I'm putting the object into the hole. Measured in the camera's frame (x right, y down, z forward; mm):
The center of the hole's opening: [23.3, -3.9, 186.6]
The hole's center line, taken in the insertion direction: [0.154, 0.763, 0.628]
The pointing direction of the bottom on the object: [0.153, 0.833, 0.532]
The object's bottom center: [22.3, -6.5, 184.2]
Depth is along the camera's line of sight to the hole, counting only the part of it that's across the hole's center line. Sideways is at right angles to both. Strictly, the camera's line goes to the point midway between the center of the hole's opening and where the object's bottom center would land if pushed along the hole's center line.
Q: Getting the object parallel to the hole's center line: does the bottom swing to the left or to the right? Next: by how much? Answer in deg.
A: 0 deg

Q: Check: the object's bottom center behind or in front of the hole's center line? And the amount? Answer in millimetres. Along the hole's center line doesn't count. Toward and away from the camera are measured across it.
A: 0 mm

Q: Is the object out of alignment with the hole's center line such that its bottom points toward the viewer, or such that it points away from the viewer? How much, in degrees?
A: toward, 7 deg
